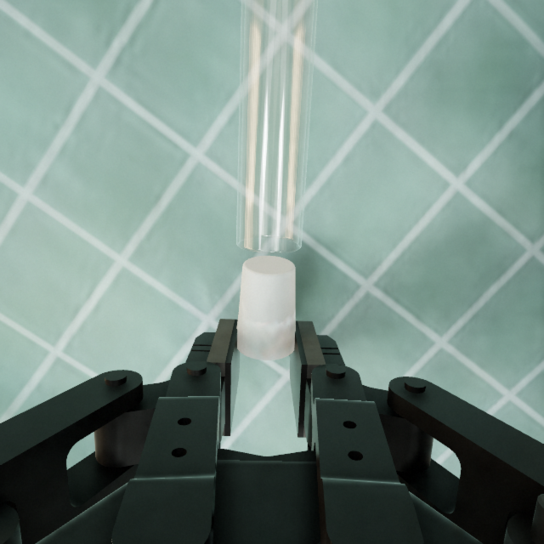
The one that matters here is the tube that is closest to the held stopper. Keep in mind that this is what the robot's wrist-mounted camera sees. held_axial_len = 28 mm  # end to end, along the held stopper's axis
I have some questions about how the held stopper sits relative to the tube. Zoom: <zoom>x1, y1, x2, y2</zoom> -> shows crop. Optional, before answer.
<zoom>140, 190, 330, 380</zoom>
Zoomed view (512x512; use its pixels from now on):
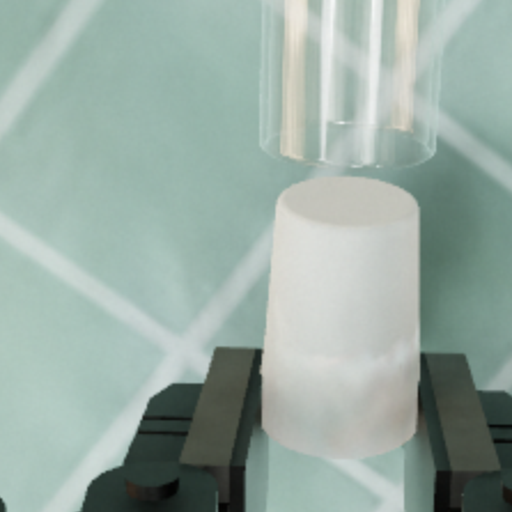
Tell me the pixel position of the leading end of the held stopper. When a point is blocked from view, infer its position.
(348, 199)
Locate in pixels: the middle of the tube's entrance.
(347, 147)
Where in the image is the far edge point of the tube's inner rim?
(348, 127)
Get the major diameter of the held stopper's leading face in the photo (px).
143 px
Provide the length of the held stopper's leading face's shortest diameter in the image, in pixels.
54 px
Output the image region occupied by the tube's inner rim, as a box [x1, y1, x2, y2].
[267, 127, 427, 169]
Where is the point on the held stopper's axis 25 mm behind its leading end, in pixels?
(339, 393)
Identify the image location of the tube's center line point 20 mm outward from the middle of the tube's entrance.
(340, 311)
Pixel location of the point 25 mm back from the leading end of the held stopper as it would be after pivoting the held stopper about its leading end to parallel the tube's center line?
(339, 402)
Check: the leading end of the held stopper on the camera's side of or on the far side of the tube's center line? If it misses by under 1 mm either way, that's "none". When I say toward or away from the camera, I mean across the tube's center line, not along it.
camera's side
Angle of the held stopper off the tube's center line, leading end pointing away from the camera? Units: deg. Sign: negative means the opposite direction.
-5
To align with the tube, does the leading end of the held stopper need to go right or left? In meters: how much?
left, 0.0004 m
